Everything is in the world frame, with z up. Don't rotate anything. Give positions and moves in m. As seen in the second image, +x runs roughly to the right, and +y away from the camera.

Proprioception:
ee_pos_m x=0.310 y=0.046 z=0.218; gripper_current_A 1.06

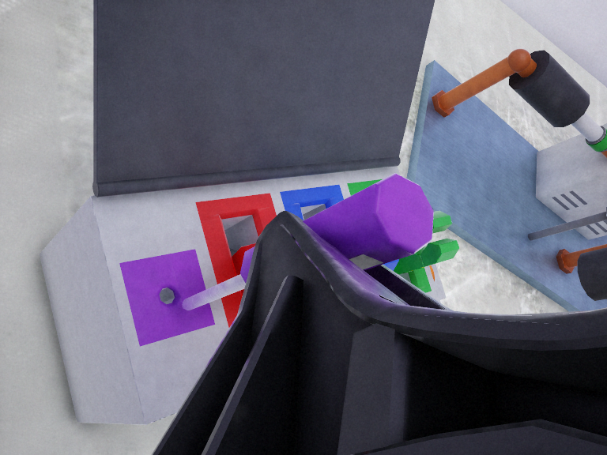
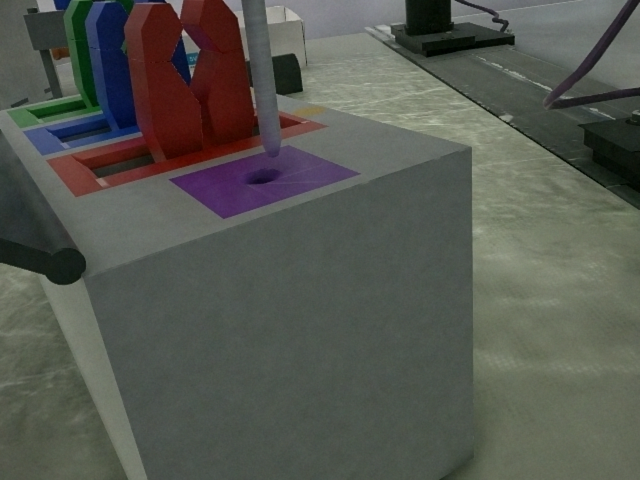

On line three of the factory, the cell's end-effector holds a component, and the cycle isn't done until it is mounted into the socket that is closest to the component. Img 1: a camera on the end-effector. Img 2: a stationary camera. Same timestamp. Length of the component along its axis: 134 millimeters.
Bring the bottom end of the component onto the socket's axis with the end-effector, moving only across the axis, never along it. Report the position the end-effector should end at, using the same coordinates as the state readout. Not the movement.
x=0.307 y=0.039 z=0.218
